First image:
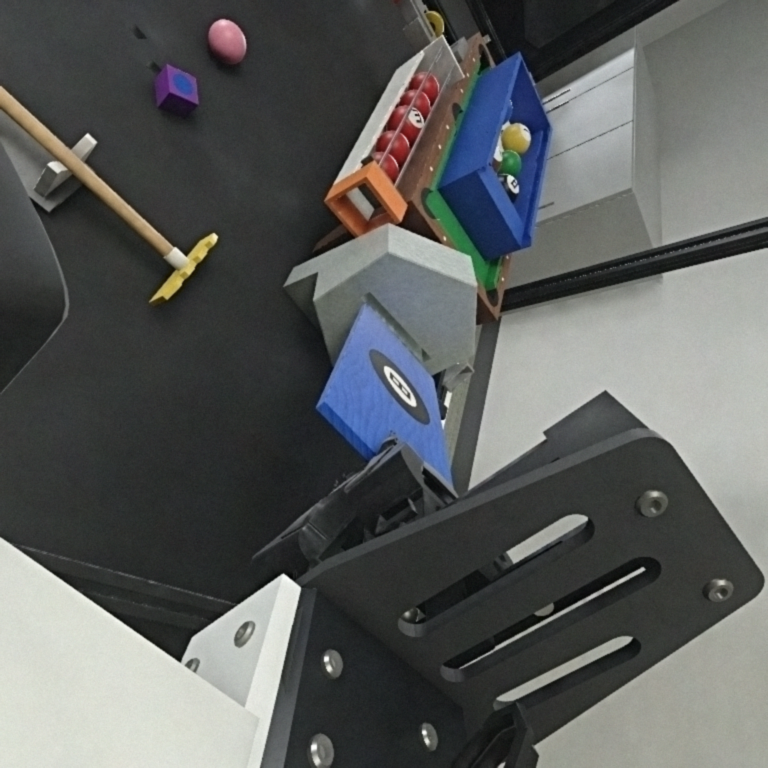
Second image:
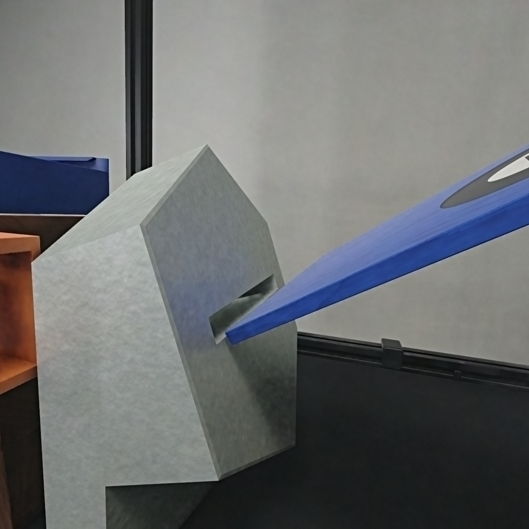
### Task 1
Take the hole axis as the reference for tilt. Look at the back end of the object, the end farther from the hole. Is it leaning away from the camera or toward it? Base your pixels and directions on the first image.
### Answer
Toward it

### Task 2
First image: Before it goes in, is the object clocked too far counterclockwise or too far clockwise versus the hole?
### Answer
counterclockwise

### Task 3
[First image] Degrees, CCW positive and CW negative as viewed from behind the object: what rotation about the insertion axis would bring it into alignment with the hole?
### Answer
-5°
